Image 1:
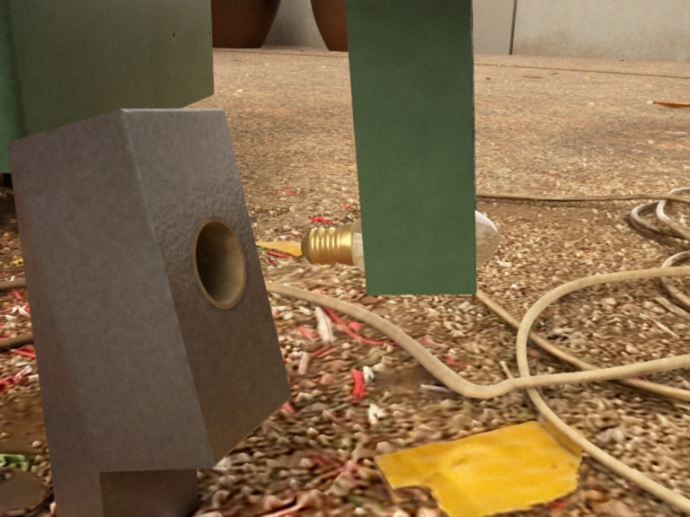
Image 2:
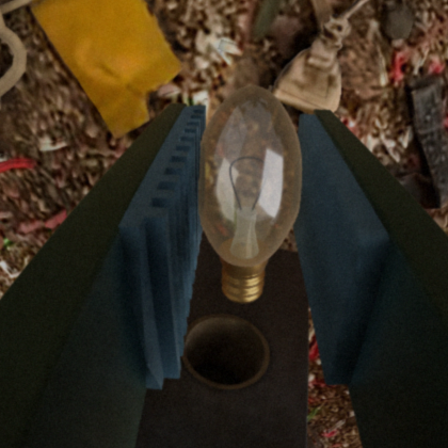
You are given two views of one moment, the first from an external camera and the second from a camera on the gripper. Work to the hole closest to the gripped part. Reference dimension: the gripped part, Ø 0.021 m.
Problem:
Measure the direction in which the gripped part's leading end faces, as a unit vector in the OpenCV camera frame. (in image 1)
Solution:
[-0.98, 0.04, 0.22]

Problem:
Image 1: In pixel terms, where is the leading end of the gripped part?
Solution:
(302, 247)

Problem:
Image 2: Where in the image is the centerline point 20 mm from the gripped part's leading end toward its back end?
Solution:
(246, 224)

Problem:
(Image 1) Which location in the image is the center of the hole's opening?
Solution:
(220, 262)

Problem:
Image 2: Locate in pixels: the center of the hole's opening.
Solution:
(225, 349)

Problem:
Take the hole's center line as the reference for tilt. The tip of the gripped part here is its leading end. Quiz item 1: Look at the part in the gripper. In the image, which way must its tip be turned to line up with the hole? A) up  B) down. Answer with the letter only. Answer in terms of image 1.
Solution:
B

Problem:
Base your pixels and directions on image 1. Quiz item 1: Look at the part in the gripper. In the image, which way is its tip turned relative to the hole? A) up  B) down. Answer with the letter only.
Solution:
A

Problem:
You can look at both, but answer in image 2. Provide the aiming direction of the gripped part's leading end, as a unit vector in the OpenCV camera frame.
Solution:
[-0.07, 0.92, 0.37]

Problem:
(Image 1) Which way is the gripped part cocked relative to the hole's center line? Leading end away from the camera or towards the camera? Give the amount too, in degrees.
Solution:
10° towards

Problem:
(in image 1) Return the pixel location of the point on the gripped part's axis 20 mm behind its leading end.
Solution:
(382, 243)

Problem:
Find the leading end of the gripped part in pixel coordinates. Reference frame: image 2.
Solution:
(241, 297)

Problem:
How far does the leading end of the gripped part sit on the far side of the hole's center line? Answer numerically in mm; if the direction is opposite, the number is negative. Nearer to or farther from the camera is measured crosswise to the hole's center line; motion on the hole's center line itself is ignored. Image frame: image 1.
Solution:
0.1

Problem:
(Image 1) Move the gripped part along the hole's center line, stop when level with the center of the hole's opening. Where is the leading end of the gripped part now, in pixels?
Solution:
(220, 261)

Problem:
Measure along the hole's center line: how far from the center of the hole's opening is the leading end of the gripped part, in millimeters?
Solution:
24.0 mm

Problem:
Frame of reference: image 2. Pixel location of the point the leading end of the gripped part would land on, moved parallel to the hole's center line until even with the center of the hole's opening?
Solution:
(225, 350)

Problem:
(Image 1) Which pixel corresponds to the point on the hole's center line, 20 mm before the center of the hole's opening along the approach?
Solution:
(288, 250)

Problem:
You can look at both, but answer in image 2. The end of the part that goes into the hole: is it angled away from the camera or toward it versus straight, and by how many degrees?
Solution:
Toward the camera, 7°

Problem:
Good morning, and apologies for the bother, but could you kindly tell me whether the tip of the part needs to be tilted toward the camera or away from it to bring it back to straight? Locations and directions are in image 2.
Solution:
Away
